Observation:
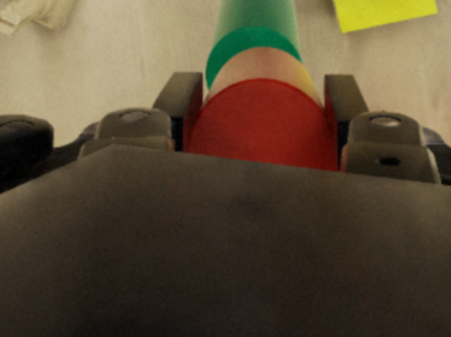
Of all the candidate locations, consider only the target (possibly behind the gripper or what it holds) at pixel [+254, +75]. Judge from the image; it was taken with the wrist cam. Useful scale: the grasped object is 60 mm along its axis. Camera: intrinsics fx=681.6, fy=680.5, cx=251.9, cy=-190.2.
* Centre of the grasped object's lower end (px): (263, 102)
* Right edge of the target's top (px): (304, 76)
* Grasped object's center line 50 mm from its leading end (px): (262, 148)
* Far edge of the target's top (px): (253, 124)
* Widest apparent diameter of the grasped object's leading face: 115 px
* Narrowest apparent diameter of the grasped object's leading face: 107 px
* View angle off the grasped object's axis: 10°
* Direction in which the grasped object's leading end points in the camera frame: [0.02, 0.23, 0.97]
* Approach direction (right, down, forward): [0.02, -0.03, 1.00]
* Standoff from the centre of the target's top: 17 mm
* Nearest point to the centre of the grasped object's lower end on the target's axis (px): (253, 100)
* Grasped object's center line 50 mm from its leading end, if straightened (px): (263, 216)
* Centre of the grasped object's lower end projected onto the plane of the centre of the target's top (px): (263, 77)
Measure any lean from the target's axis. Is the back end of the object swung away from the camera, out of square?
No
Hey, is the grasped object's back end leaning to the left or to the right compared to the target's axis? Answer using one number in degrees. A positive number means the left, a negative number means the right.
+1
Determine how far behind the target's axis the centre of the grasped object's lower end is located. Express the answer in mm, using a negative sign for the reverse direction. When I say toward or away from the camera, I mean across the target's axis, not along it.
+1
